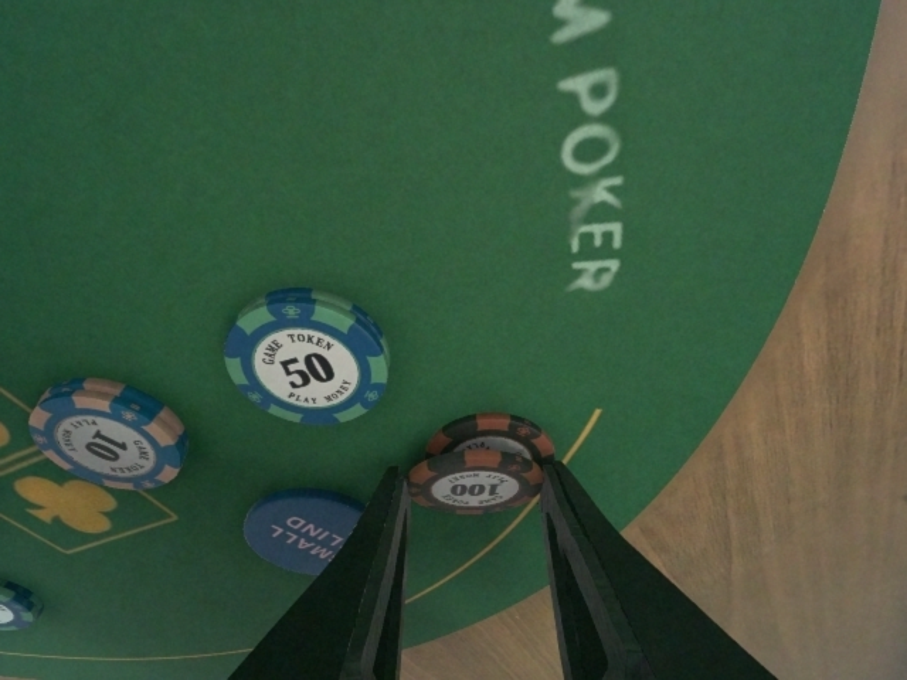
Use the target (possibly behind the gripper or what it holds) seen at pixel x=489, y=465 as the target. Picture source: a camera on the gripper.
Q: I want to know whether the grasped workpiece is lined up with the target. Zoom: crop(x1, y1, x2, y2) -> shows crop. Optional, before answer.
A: crop(290, 300, 580, 590)
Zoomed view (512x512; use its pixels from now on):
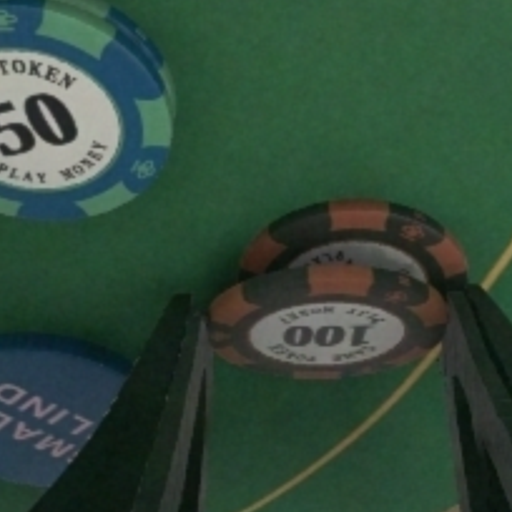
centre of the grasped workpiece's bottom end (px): x=326, y=317
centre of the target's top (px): x=352, y=292
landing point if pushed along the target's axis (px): x=325, y=292
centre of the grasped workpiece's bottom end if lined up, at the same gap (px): x=354, y=317
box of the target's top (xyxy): [236, 210, 469, 362]
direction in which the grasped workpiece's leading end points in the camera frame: [-0.02, -0.77, 0.64]
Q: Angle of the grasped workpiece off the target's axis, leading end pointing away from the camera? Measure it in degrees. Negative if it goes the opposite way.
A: -14
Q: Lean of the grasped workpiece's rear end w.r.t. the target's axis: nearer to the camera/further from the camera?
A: further
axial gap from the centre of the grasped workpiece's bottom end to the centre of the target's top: 5 mm
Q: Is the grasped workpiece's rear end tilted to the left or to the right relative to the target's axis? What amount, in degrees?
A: 0°
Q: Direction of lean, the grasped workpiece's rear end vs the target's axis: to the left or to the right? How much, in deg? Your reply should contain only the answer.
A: 0°
